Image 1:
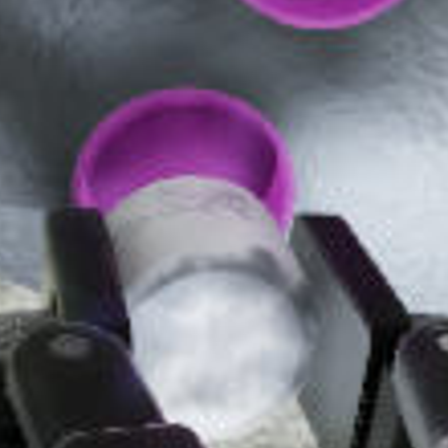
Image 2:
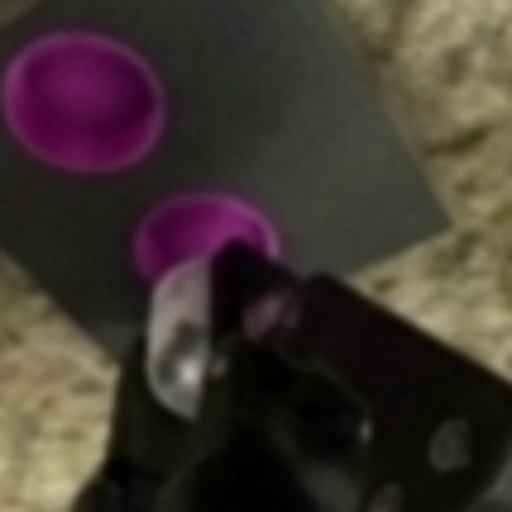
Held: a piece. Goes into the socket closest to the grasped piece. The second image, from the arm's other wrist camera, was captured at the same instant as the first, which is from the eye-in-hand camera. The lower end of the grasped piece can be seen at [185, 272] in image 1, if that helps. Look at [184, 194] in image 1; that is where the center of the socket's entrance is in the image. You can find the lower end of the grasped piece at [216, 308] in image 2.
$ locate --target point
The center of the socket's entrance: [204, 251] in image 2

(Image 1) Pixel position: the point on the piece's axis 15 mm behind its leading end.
[203, 325]

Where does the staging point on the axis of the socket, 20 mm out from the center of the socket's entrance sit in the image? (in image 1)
[191, 255]

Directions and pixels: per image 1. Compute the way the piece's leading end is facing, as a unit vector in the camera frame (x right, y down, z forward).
[0.02, -0.37, 0.93]

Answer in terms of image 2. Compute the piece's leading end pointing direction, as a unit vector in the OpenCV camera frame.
[-0.04, -0.50, 0.86]

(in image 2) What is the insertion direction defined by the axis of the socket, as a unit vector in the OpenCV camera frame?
[0.01, -0.58, 0.81]

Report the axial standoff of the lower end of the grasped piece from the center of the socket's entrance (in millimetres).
16.3

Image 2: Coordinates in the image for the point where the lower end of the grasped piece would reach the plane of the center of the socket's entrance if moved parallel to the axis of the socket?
[219, 261]

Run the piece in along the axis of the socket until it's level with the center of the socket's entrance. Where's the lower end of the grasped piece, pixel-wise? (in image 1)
[180, 221]

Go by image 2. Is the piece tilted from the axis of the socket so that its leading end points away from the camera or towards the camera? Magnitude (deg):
5° away

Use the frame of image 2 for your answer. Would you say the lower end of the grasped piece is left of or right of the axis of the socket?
Right

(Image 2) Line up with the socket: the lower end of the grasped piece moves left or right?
Left

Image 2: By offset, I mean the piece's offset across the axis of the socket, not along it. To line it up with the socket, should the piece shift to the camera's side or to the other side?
the camera's side

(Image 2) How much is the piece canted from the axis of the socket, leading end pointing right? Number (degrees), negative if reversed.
-3

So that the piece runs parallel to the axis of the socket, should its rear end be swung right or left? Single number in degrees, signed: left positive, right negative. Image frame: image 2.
3
